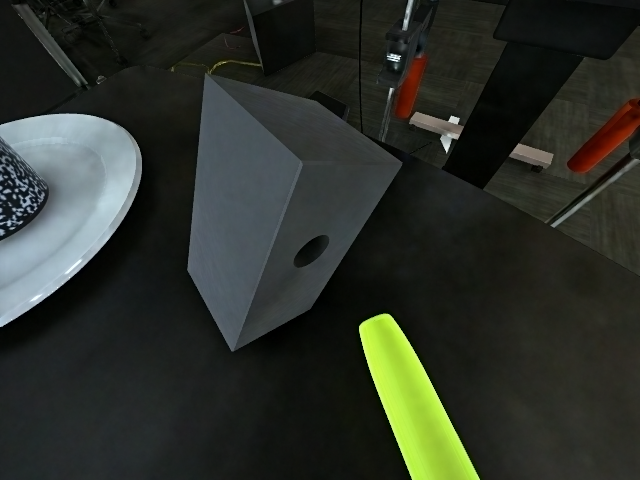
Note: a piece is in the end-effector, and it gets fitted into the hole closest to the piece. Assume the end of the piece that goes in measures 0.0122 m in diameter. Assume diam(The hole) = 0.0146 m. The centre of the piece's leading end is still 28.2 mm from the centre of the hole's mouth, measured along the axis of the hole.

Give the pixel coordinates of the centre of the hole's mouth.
(311, 251)
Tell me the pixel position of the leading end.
(373, 319)
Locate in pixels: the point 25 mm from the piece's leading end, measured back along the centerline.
(423, 432)
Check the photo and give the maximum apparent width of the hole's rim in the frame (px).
45 px
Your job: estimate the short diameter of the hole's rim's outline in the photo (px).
18 px
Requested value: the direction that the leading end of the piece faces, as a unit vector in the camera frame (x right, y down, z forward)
[-0.33, -0.81, 0.48]
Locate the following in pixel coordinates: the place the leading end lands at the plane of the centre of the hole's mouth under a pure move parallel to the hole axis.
(309, 246)
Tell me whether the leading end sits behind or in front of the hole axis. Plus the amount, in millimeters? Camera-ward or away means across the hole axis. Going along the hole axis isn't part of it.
In front, 4 mm
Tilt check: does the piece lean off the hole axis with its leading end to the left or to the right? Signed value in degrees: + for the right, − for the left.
+18
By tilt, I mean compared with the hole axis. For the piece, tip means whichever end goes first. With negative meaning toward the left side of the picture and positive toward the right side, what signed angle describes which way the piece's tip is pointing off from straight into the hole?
+18°
